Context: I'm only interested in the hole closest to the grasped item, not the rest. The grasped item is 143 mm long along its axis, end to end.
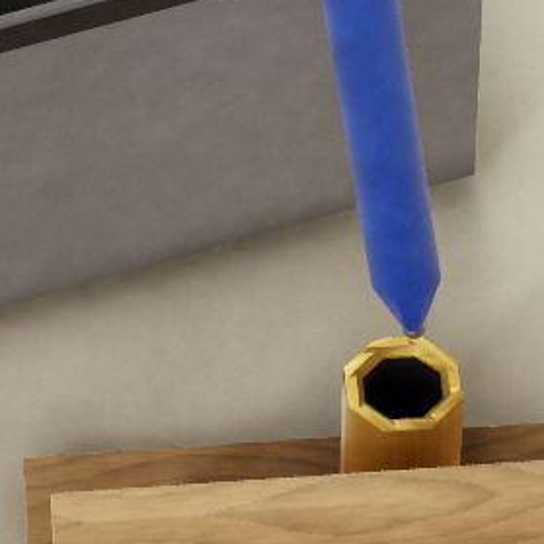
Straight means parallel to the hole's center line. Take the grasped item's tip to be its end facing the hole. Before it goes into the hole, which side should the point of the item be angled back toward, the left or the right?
It should be angled back toward the left.

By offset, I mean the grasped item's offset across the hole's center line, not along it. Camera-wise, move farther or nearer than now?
Nearer

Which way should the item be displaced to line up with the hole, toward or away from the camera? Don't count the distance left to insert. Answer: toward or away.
toward

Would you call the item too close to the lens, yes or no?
No

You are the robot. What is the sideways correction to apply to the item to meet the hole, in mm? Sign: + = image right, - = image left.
-1.5 mm
